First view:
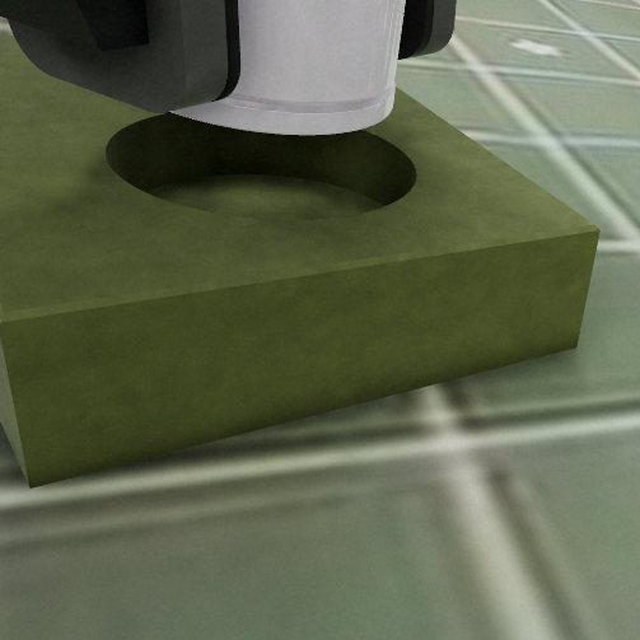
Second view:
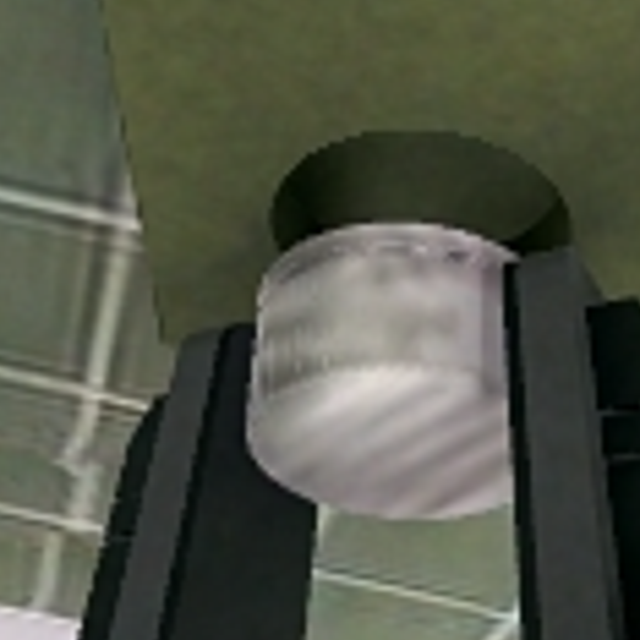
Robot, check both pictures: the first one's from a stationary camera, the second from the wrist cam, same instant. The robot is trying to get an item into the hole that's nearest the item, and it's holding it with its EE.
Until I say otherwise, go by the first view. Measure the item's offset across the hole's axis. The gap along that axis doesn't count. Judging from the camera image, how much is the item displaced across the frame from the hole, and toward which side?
2 mm toward the left
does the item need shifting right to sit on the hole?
yes
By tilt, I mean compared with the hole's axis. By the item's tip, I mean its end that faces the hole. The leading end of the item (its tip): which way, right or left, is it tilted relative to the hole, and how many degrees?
Left, 3°
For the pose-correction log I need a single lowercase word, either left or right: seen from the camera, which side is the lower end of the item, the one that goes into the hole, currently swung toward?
left
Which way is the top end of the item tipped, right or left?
It's tipped right.
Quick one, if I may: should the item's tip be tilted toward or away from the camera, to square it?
Toward
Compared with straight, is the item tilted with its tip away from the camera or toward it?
It's tilted with its tip away from the camera.
